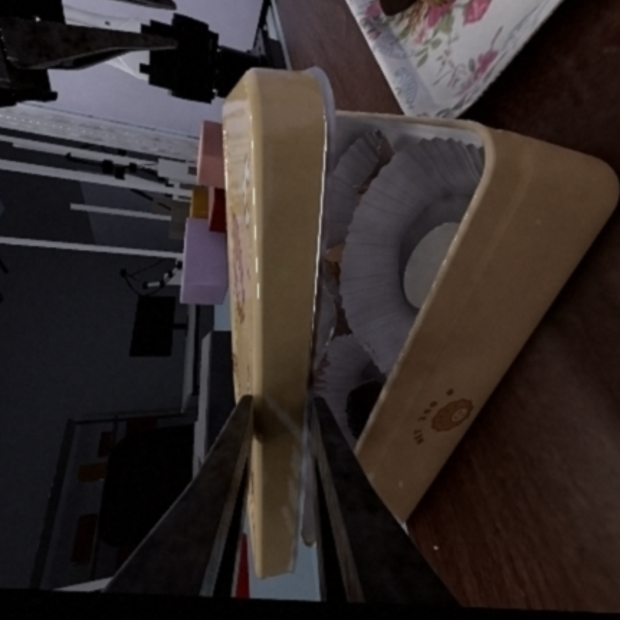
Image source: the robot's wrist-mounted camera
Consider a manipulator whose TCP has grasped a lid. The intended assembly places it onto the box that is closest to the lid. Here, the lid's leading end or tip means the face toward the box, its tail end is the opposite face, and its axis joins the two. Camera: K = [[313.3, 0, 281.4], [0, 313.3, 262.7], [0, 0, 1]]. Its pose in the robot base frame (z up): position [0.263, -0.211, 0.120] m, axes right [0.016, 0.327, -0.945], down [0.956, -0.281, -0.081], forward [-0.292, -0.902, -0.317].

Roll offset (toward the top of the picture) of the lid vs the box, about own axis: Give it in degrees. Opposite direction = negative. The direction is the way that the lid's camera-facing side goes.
3

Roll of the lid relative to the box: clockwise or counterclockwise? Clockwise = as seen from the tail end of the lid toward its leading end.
Counterclockwise

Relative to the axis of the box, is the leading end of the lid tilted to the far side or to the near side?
Near side

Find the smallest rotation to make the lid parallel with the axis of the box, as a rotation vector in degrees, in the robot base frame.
[-8, -6, 0]

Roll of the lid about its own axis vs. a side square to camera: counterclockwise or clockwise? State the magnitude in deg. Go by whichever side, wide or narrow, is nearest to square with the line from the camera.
Clockwise, 34 degrees

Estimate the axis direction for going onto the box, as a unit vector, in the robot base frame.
[0.00, 0.00, -1.00]

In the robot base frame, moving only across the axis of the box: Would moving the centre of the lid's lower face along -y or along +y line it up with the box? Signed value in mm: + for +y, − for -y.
1.1

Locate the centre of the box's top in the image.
[315, 319]

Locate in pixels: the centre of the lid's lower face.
[273, 320]

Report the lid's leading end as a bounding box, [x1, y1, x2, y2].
[253, 52, 345, 590]

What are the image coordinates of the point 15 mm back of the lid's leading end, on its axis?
[241, 323]

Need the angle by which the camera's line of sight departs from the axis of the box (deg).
65 degrees

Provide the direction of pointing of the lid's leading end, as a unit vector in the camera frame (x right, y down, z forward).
[0.98, -0.06, 0.21]

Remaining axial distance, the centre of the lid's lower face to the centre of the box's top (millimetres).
21.5 mm

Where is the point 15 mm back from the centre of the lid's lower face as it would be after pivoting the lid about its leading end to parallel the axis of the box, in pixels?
[242, 319]

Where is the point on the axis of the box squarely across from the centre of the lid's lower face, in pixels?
[273, 318]
